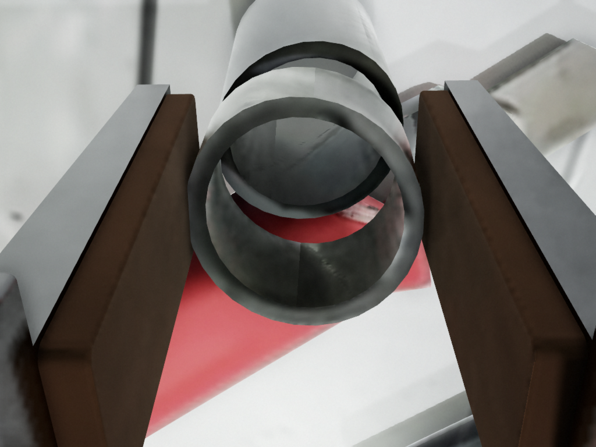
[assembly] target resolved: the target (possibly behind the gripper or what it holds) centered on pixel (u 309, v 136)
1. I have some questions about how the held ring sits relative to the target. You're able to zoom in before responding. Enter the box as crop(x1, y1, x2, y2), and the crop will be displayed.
crop(80, 30, 440, 390)
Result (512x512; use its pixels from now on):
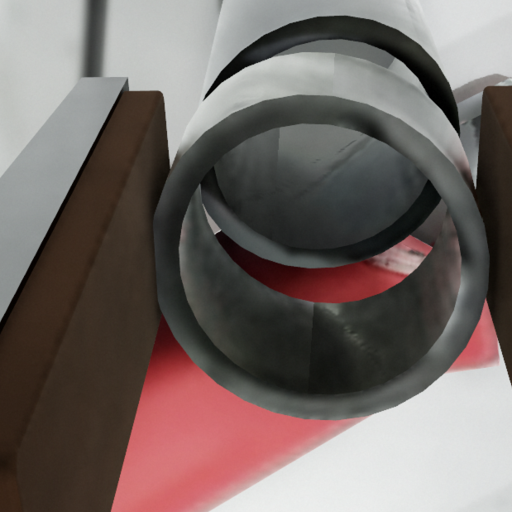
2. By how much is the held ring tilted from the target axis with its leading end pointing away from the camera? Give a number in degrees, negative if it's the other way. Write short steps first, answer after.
If it were straight, the held ring would be seen about 24° from end-on
It's seen about 17° from end-on
Its rear end leans 24 - 17 = 7° closer to the camera, so its leading end points farther from the camera
=> 7
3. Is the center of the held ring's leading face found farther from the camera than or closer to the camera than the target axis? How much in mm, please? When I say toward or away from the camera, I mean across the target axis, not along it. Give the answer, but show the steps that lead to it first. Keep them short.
Leading end at (323, 191), target at (326, 151)
Gap along the axis ≈ 4.6 mm
Pushed straight on, it lands at (320, 170)
Its miss has a component of 18.2 px farther from the camera
Scale that way ≈ 9.91 px/mm
Offset = 18.2 / 9.91 = 1.8 mm
=> farther, 1.8 mm
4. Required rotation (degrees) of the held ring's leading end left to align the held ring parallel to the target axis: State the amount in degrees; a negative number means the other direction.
2
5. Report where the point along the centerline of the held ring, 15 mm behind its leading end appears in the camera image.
(322, 247)
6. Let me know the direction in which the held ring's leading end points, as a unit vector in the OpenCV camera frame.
[0.02, -0.36, 0.93]
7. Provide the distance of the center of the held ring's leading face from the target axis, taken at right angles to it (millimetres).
2.0 mm
